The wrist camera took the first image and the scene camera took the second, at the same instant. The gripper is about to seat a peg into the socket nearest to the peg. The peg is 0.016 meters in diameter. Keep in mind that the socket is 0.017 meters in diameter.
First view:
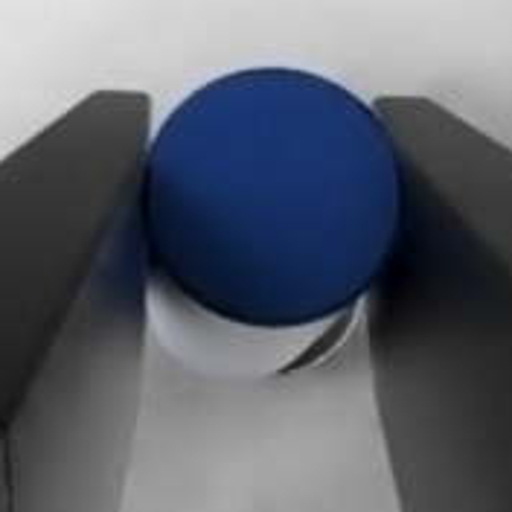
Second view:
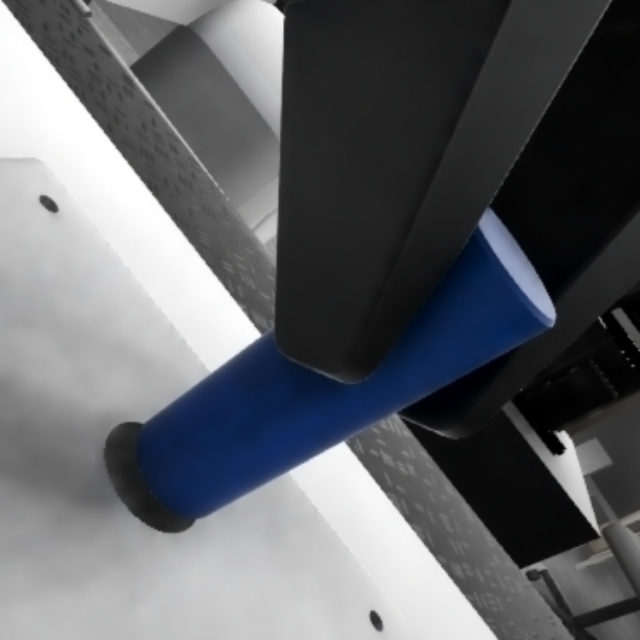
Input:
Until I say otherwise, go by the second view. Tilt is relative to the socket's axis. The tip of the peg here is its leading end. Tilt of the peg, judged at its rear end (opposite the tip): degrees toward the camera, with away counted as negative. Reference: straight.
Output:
5°

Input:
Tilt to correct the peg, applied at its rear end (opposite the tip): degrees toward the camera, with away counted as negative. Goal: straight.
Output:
-5°

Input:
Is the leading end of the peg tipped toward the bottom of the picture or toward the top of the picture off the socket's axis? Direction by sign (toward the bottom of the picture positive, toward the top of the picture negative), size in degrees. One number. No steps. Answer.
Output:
-2

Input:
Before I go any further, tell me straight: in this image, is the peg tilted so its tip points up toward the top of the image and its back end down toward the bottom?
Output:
Yes

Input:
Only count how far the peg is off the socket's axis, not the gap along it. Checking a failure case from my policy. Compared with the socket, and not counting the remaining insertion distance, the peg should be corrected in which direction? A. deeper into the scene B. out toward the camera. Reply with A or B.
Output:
B
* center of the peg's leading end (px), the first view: (235, 293)
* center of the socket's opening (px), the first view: (271, 279)
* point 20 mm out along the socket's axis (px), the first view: (278, 265)
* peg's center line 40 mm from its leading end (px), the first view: (264, 220)
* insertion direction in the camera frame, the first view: [0.00, 0.32, 0.95]
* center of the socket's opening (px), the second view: (154, 475)
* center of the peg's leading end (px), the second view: (178, 467)
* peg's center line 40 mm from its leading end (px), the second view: (426, 308)
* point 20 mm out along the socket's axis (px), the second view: (260, 399)
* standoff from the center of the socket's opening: 2 mm
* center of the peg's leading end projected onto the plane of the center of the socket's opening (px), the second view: (170, 472)
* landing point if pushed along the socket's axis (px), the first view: (235, 294)

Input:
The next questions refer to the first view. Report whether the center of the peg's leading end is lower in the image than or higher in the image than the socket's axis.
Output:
lower

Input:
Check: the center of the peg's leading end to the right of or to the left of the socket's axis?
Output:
left
